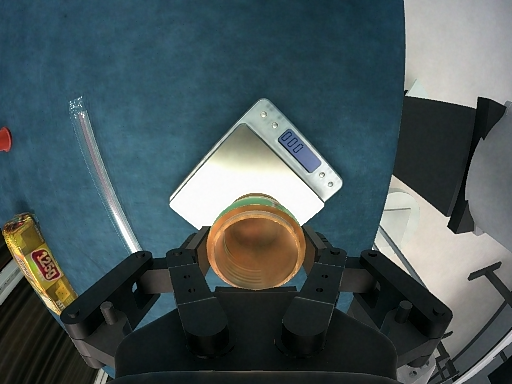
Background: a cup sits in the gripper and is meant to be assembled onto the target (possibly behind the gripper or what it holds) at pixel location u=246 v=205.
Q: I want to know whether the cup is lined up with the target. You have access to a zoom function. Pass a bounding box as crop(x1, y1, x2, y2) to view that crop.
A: crop(130, 40, 420, 330)
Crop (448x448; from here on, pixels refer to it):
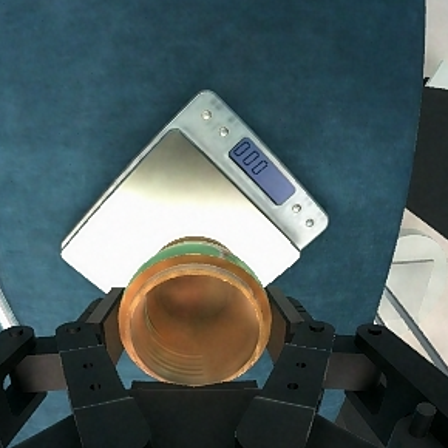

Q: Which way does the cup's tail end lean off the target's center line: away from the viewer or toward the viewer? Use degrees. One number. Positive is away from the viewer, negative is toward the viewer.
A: -10

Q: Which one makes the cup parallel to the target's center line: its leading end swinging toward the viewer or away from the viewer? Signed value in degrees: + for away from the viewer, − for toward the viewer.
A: -10

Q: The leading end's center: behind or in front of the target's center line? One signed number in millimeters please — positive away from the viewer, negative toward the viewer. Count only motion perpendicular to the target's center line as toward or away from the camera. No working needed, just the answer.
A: 3.8

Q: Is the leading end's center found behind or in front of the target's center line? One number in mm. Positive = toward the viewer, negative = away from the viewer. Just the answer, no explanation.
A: -3.8
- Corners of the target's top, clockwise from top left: (174, 124), (305, 255), (184, 351), (56, 255)
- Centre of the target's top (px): (179, 256)
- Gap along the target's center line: 19.9 mm
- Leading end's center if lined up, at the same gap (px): (178, 275)
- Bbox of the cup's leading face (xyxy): [146, 235, 242, 324]
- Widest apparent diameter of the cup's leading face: 97 px
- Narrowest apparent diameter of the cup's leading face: 89 px
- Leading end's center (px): (194, 282)
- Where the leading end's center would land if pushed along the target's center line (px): (194, 262)
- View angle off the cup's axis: 22 degrees
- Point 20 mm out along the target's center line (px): (178, 275)
